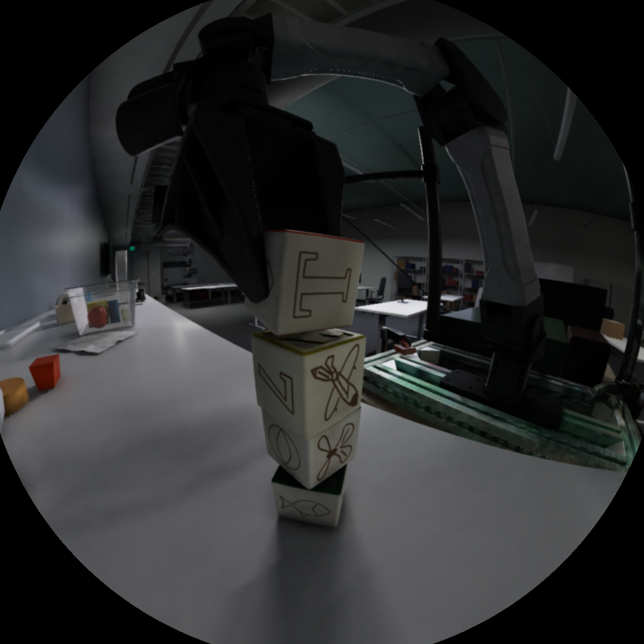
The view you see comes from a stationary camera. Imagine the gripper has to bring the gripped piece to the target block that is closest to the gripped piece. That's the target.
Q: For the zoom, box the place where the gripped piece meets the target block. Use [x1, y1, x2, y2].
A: [190, 180, 420, 410]
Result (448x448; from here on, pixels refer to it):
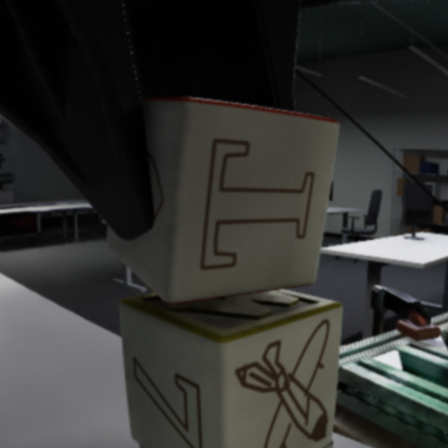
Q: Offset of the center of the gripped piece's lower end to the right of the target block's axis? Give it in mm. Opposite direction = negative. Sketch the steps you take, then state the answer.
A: Leading end at (205, 267), target block at (229, 300)
Gap along the axis ≈ 5.0 mm
Pushed straight on, it lands at (205, 292)
Its miss has a component of 24.2 px to the left
Scale that way ≈ 5.39 px/mm
Offset = 24.2 / 5.39 = 4.5 mm
=> -4.5
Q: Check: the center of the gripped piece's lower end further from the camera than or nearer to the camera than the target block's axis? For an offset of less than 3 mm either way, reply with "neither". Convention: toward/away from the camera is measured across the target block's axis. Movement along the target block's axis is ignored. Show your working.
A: Leading end at (205, 267), target block at (229, 300)
Gap along the axis ≈ 5.0 mm
Pushed straight on, it lands at (205, 292)
Its miss has a component of 7.9 px further from the camera
Scale that way ≈ 1.35 px/mm
Offset = 7.9 / 1.35 = 5.9 mm
=> Further
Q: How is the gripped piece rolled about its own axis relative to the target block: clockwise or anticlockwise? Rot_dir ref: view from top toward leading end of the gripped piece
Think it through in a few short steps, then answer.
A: Across its leading end, its midline runs from (130, 274) to (268, 261)
Matched to the target block, that would run from (136, 279) to (261, 257)
So it's rolled about 9° clockwise
=> Clockwise
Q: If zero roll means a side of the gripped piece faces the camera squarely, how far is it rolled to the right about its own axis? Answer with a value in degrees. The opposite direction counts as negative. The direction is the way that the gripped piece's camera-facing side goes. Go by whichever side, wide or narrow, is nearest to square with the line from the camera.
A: 31
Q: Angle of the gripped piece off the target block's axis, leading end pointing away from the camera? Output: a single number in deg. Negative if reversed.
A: 8
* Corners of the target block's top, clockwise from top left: (115, 297), (234, 276), (346, 301), (221, 340)
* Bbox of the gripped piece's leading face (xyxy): [104, 241, 317, 308]
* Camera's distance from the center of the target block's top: 8.2 cm
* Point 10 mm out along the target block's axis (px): (230, 245)
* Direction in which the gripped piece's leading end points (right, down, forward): [-0.12, 0.94, 0.32]
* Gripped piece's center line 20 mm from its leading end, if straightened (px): (205, 160)
